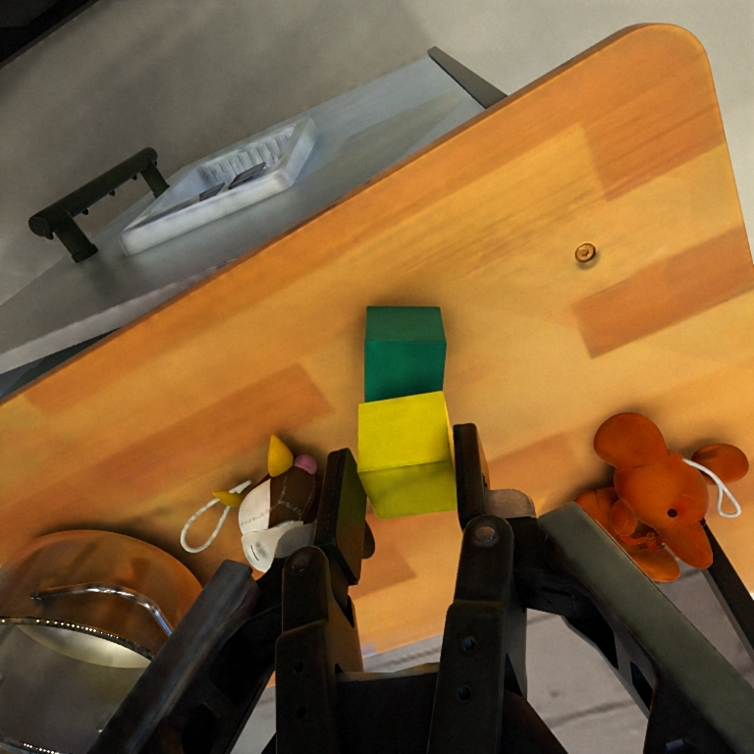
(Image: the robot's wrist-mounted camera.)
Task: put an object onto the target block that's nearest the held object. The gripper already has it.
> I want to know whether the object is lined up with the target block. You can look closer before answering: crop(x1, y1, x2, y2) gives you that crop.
crop(330, 310, 560, 540)
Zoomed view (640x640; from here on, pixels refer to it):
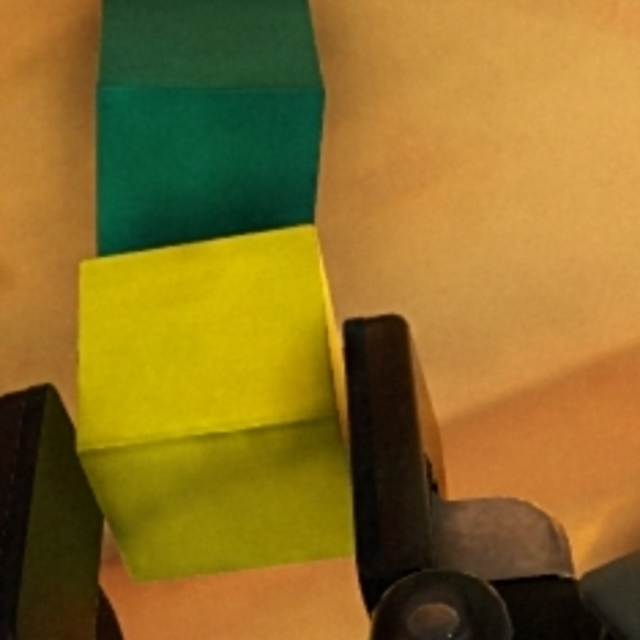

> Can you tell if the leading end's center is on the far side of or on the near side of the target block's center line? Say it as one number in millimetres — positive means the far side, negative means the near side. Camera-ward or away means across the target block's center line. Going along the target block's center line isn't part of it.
11

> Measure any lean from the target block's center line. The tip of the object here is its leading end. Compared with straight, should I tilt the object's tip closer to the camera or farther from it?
Farther from the camera.

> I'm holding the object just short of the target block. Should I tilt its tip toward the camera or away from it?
Away from the camera.

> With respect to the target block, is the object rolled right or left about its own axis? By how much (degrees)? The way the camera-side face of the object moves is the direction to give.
13 degrees left

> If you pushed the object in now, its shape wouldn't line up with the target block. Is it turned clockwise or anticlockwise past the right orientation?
It's turned anticlockwise past it.

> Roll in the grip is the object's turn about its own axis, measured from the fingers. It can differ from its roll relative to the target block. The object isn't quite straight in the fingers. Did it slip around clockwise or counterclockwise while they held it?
It slipped around clockwise, 5 degrees.

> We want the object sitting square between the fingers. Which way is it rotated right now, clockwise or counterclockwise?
Right now it's rotated clockwise, by 5°.

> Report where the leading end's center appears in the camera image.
[217, 315]

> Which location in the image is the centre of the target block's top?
[207, 185]

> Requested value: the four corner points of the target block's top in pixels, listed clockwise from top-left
[94, 85], [328, 88], [311, 277], [95, 274]

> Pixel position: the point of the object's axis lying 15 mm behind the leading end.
[222, 409]

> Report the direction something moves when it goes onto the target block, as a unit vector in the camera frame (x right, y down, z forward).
[0.01, -0.55, 0.84]

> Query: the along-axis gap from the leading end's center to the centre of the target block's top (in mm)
13

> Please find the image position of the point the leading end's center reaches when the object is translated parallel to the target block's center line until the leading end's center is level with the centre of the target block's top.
[213, 255]
